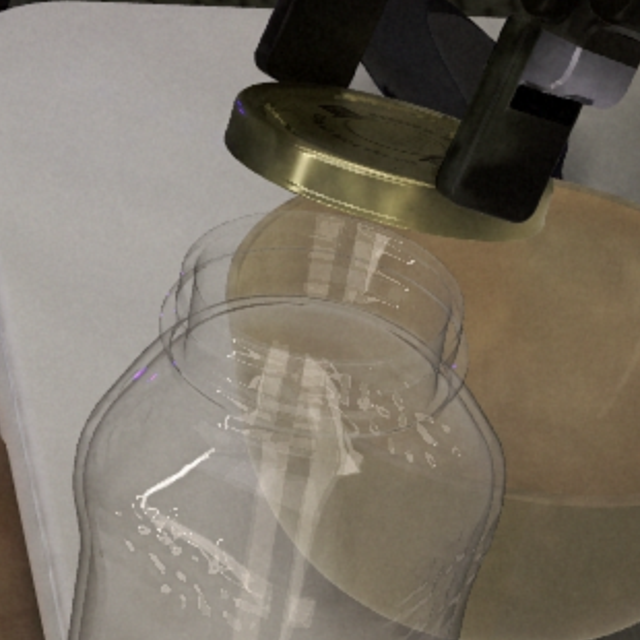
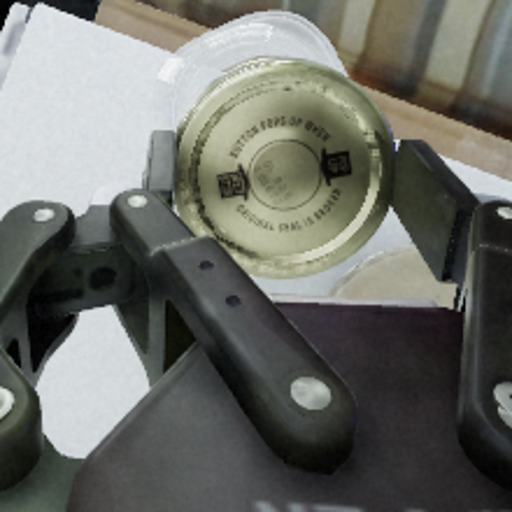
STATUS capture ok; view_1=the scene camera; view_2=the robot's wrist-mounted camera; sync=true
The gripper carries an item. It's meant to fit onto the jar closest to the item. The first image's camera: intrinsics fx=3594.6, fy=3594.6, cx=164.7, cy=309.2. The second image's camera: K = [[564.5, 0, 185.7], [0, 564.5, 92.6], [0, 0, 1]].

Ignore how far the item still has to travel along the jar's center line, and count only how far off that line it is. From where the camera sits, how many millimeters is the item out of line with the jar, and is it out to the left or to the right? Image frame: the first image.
7.9 mm, to the right
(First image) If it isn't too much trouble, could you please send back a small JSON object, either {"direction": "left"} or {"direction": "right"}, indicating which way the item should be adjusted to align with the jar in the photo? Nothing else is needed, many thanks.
{"direction": "left"}
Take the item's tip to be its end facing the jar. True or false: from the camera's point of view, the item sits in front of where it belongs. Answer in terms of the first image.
False
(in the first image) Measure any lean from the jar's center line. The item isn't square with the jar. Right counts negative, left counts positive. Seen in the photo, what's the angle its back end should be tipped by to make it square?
5°
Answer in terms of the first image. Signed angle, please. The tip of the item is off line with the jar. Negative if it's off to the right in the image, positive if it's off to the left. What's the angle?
5°
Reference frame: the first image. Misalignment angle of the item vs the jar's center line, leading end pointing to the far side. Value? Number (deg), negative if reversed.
-16
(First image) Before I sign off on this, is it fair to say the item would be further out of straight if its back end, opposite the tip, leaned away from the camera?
Yes
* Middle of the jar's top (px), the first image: [324, 284]
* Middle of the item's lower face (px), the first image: [383, 181]
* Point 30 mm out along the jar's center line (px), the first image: [347, 156]
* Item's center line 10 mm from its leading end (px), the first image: [396, 135]
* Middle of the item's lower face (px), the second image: [279, 165]
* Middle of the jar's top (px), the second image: [251, 111]
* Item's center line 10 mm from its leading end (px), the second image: [285, 175]
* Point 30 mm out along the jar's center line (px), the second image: [246, 107]
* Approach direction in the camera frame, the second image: [0.16, 0.07, 0.99]
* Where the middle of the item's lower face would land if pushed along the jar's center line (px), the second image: [278, 162]
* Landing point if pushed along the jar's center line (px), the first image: [371, 246]
